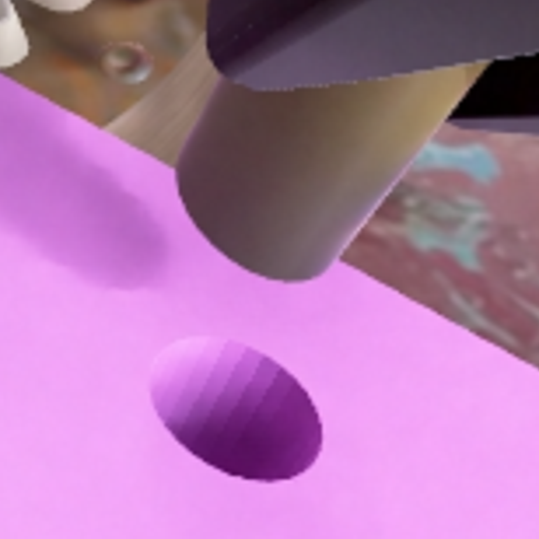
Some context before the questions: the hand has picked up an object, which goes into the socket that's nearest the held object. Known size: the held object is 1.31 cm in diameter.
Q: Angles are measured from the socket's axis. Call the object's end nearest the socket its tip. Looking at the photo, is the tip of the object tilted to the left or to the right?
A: To the left.
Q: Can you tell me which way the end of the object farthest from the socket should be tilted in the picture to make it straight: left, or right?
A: Left
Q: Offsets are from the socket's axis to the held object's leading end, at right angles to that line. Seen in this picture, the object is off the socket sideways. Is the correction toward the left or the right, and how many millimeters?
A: Toward the right, 6 mm
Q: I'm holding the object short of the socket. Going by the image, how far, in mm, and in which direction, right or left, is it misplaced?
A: 6 mm, left
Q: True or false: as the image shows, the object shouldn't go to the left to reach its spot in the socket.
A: True
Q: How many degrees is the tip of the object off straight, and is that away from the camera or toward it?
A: 7°, away from the camera
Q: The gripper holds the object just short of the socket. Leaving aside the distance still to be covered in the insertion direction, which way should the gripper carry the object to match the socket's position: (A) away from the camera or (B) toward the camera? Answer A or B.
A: B
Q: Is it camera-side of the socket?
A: No.
